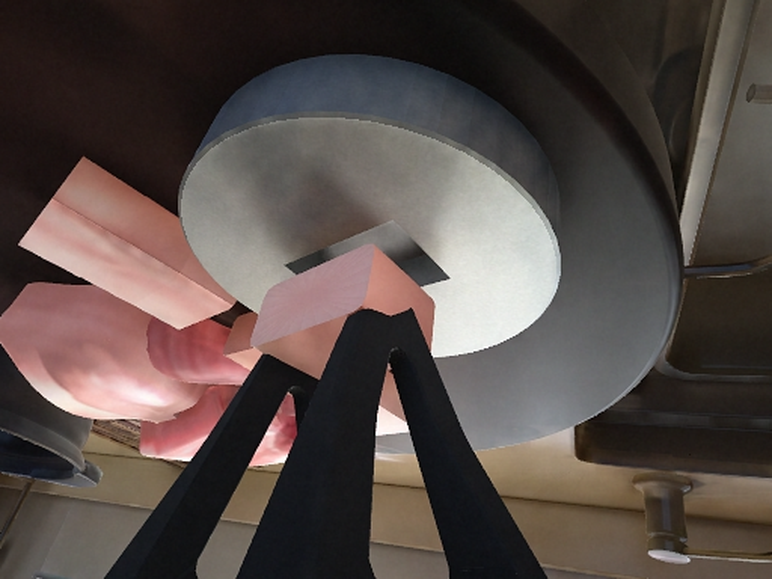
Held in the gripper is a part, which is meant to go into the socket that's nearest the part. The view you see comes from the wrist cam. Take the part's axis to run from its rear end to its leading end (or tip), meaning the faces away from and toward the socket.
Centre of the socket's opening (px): (364, 270)
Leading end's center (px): (348, 291)
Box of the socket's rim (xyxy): [281, 219, 451, 309]
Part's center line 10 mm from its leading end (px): (341, 322)
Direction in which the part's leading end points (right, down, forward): [0.13, -0.81, 0.58]
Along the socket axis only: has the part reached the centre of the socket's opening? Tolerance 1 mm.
No
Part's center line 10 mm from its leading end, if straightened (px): (340, 323)
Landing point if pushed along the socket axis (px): (354, 268)
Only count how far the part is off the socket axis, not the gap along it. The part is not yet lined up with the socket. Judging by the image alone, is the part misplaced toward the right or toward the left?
Toward the left
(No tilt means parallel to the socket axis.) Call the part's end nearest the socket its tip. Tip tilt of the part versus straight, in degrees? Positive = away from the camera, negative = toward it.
+2°
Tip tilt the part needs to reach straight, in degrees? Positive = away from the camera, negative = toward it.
-2°
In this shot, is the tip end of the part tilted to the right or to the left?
It's tilted to the left.
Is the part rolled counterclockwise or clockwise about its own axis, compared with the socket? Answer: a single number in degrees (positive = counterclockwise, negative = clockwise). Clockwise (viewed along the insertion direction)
0
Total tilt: 3°
